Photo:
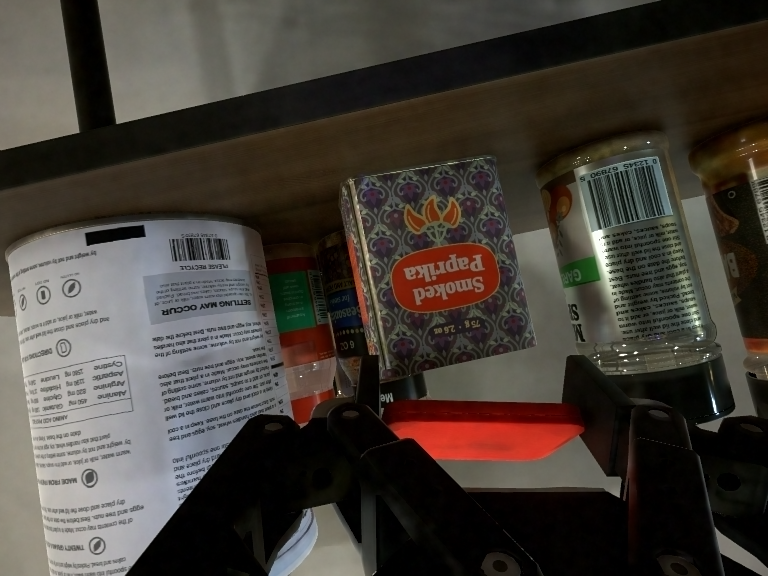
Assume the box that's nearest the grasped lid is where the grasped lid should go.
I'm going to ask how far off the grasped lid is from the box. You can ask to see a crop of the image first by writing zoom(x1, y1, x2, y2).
zoom(300, 166, 710, 576)
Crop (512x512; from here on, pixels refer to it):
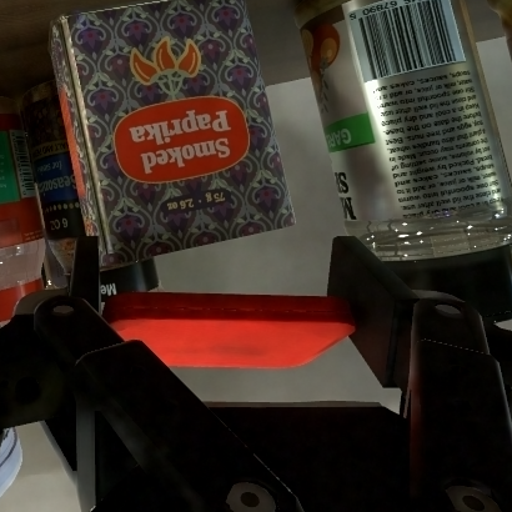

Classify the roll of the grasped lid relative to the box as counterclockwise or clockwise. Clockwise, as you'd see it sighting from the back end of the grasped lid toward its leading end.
Clockwise

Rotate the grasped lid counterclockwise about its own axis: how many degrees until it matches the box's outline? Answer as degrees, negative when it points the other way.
+3

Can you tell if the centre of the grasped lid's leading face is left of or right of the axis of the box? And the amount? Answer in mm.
Right, 3 mm

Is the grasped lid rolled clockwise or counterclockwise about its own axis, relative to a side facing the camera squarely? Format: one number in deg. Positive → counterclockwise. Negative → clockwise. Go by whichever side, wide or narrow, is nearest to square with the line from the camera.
-16

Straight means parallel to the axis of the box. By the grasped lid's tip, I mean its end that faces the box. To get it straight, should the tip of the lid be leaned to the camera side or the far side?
Lean it 30° to the camera side.

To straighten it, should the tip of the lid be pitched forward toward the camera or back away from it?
The tip should be pitched forward toward the camera.

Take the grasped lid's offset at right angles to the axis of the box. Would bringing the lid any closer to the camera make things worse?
Yes

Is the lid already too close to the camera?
Yes

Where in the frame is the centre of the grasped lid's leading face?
(214, 321)

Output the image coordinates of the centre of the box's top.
(187, 241)

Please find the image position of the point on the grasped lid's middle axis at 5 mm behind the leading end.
(216, 339)

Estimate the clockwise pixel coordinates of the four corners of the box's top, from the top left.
(90, 256), (254, 221), (304, 223), (100, 267)

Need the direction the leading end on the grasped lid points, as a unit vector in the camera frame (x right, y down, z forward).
[0.00, -0.83, 0.56]

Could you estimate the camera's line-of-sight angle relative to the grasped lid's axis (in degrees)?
73°

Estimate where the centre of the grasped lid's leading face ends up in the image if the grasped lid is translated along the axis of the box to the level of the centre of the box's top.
(198, 250)
